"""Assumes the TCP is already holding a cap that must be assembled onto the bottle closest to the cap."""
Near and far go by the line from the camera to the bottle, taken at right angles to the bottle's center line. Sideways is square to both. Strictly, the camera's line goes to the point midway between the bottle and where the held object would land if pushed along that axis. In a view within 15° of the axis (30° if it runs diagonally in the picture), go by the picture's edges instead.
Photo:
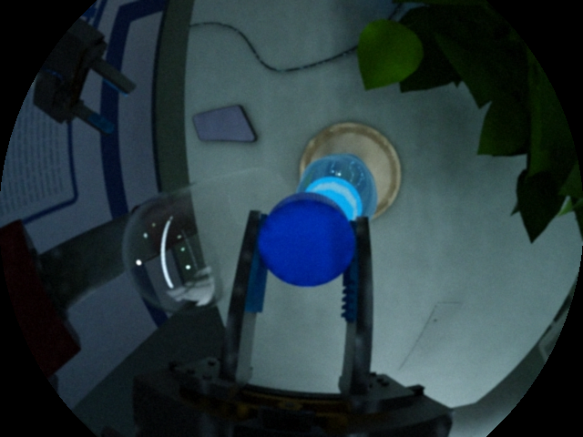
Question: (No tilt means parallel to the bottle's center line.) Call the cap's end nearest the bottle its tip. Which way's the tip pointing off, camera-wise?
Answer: Away from the camera.
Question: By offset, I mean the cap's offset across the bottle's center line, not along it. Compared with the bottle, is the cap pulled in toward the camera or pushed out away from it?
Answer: Pushed out
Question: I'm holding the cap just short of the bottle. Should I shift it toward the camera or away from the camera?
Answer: I should shift it toward the camera.
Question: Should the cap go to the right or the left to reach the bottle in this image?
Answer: The right
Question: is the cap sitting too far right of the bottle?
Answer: no
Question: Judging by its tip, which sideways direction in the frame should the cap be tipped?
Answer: Right
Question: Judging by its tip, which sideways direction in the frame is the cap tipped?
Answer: Left
